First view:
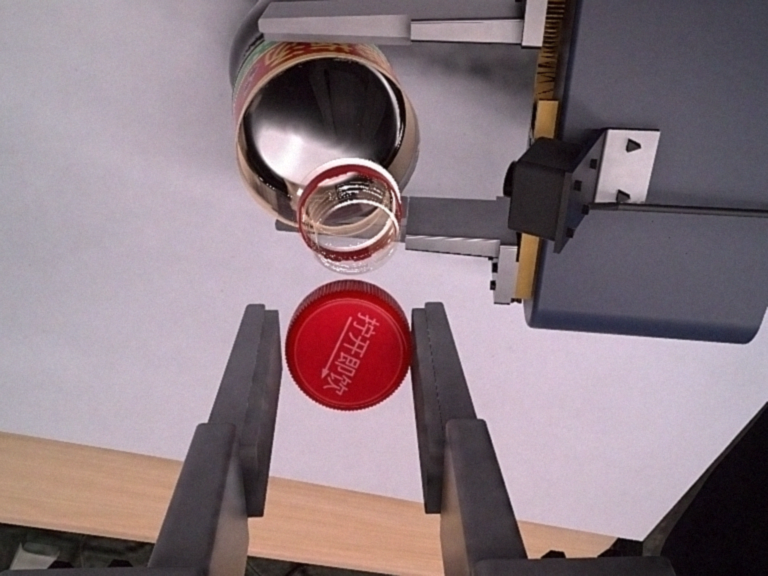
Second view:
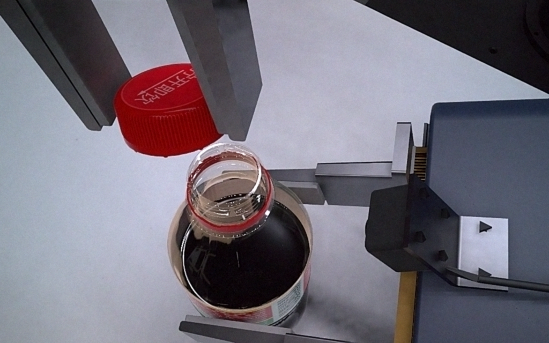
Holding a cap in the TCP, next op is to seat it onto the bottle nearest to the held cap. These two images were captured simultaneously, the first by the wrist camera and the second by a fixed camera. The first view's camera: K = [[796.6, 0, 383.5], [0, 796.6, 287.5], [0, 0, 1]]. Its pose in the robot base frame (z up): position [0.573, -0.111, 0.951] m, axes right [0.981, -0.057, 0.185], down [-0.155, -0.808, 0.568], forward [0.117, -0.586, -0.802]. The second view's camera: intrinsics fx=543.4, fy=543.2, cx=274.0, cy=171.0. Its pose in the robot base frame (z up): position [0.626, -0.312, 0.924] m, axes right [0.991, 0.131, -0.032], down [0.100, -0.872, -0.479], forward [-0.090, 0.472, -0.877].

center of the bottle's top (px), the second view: [225, 173]
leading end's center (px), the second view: [178, 126]
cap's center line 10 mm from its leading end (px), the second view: [170, 94]
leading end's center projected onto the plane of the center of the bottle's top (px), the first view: [330, 259]
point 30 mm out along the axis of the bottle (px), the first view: [375, 301]

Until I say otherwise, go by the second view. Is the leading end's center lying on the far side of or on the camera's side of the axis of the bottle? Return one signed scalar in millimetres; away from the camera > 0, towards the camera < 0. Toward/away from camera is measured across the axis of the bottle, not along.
-1.9

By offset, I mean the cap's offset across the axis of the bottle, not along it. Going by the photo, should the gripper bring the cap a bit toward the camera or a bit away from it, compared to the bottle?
A bit away from the camera, 1.9 mm.
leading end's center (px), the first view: [349, 338]
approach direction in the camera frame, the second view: [0.03, 0.48, 0.88]
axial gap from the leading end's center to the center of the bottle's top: 35.5 mm
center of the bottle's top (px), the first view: [356, 238]
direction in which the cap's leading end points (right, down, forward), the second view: [0.09, 0.80, 0.60]
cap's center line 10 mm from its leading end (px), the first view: [348, 350]
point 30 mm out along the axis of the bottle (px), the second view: [213, 123]

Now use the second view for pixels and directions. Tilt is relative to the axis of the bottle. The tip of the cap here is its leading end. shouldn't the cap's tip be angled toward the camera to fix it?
no

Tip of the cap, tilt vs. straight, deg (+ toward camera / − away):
24°
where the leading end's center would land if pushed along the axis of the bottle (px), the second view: [198, 185]
